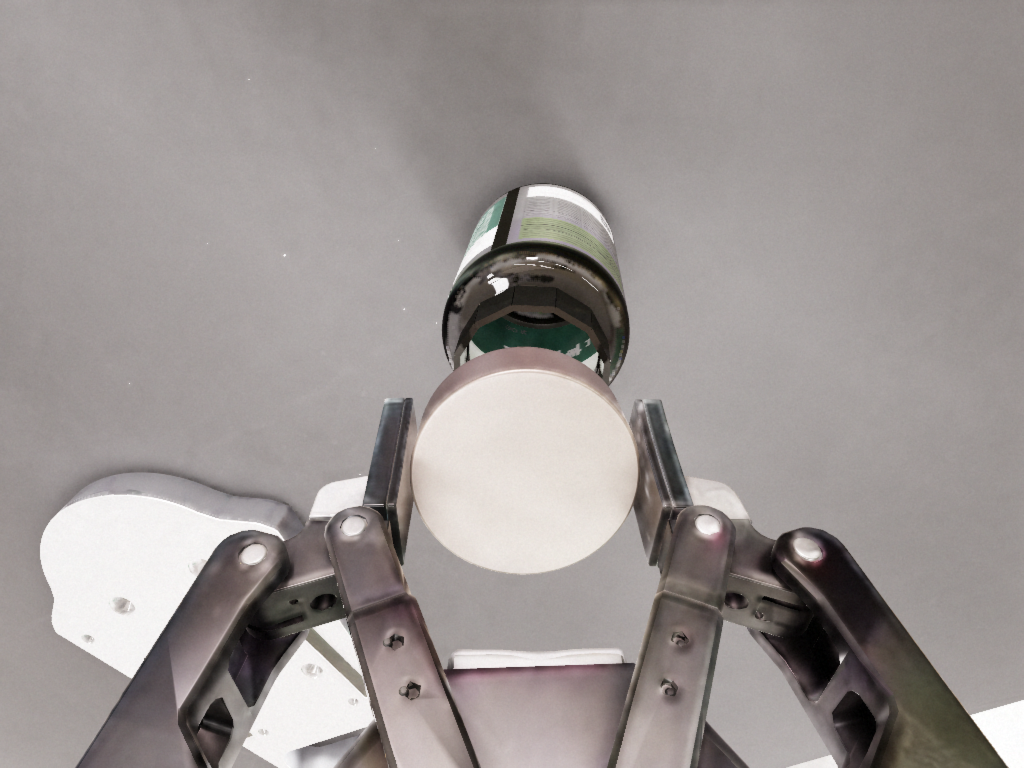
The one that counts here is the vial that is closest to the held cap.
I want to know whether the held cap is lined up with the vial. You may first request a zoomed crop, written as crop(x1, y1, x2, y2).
crop(360, 190, 720, 550)
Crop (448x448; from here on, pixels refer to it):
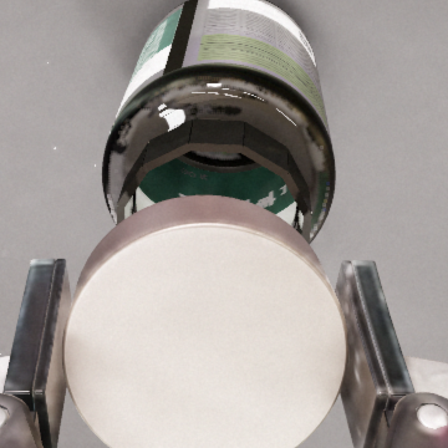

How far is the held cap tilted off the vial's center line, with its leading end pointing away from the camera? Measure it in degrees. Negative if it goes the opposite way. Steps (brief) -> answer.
If it were straight, the held cap would be seen about 36° from end-on
It's seen about 26° from end-on
Its rear end leans 36 - 26 = 10° closer to the camera, so its leading end points farther from the camera
So: 10

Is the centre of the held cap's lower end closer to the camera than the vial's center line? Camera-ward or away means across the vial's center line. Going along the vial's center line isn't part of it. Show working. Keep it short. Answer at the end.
Leading end at (202, 318), vial at (212, 232)
Gap along the axis ≈ 32.8 mm
Pushed straight on, it lands at (210, 239)
Its miss has a component of 7.1 px farther from the camera
Scale that way ≈ 3.56 px/mm
Offset = 7.1 / 3.56 = 2.0 mm
So: No
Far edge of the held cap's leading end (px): (193, 429)
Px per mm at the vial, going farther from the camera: 3.6
